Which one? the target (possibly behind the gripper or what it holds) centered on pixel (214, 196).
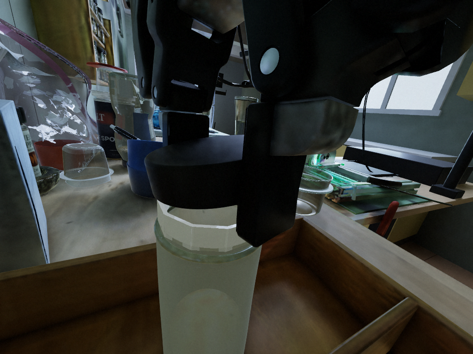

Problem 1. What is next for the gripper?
Tilt the held lid's tail end 12° right and 2° away from the camera, pivoting on its lower end. Move the held lid 0.9 mm left. Then guide it straight on.
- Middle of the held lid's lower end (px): (218, 177)
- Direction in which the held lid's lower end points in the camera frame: [0.08, 0.92, 0.38]
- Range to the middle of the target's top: 7.7 cm
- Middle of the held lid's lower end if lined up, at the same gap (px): (216, 177)
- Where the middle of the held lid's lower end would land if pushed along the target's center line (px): (216, 196)
